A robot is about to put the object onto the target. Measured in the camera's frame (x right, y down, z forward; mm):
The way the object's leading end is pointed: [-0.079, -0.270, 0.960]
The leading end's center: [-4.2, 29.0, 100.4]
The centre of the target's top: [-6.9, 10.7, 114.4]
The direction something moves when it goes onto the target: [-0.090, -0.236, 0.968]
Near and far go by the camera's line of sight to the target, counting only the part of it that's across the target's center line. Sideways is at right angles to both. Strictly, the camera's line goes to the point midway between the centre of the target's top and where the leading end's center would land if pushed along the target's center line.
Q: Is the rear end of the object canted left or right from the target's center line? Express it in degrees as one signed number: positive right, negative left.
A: -1
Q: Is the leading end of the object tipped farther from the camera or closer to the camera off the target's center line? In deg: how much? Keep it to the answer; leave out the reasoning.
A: Closer, 2 degrees
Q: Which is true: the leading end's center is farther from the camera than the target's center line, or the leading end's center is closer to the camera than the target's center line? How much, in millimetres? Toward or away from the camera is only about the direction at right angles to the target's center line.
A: Farther, 15 mm
